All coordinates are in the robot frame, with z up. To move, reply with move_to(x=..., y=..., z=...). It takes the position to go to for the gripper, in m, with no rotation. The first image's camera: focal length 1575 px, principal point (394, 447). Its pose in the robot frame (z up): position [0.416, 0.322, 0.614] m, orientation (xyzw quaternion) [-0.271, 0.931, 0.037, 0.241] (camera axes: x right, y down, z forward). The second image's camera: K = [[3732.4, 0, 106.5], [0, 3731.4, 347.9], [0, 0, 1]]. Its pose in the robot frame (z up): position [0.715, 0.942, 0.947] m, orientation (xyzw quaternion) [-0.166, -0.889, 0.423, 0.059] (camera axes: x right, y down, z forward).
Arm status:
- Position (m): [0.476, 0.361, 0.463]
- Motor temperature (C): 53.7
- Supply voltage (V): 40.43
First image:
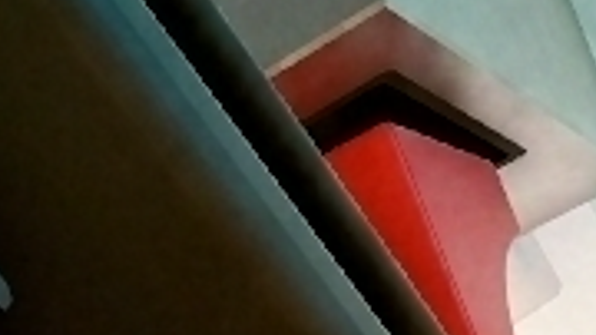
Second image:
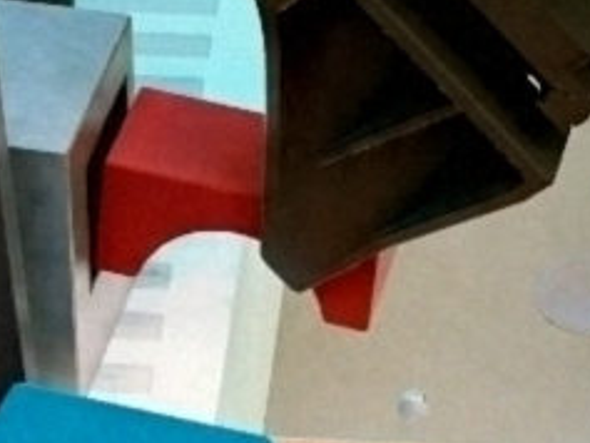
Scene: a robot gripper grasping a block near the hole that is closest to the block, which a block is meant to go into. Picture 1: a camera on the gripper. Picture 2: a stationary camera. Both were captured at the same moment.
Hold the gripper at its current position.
move_to(x=0.476, y=0.361, z=0.463)
